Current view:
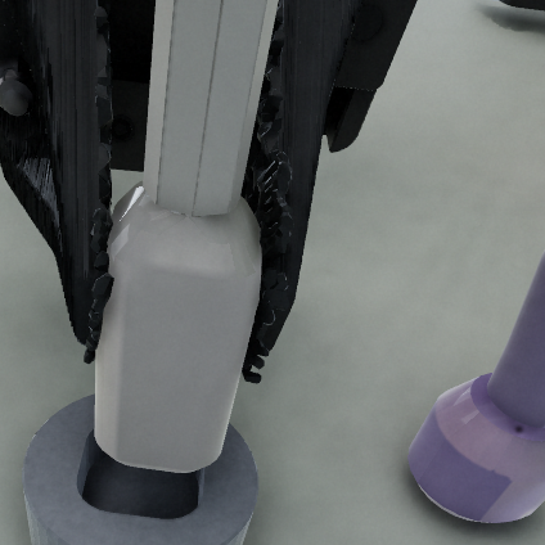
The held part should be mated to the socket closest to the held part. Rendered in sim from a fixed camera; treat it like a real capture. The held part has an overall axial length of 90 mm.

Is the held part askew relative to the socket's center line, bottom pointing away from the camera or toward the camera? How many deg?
0°
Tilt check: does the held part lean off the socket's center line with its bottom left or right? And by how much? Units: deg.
left, 1°
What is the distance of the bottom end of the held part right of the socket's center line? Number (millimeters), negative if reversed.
2.4
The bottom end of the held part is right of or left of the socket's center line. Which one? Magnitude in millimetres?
right, 2.4 mm
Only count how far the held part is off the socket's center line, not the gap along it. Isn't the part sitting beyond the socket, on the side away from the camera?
Yes
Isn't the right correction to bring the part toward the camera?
Yes
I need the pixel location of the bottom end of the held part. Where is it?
(160, 430)
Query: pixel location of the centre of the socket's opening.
(143, 466)
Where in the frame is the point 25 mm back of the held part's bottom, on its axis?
(175, 311)
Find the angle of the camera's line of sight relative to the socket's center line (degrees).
41°
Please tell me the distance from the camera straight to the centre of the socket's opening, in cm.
11.4 cm
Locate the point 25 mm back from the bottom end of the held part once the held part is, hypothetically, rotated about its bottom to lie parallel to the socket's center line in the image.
(173, 311)
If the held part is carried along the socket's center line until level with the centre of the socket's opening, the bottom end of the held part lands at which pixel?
(156, 461)
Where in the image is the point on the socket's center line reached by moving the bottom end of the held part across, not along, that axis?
(145, 435)
